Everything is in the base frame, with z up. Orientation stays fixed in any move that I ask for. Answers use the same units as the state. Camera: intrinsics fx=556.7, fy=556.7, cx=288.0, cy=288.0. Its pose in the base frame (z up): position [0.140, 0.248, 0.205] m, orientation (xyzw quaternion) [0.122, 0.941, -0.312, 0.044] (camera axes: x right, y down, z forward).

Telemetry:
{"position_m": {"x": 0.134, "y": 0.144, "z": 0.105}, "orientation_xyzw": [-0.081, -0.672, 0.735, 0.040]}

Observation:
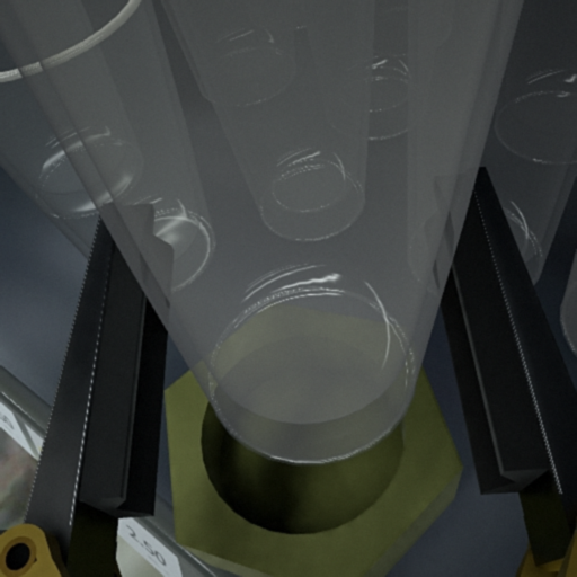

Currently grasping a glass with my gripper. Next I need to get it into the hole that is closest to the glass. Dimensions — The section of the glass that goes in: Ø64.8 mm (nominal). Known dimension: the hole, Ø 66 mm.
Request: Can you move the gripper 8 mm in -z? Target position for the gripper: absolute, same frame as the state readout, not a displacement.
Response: {"x": 0.134, "y": 0.144, "z": 0.097}
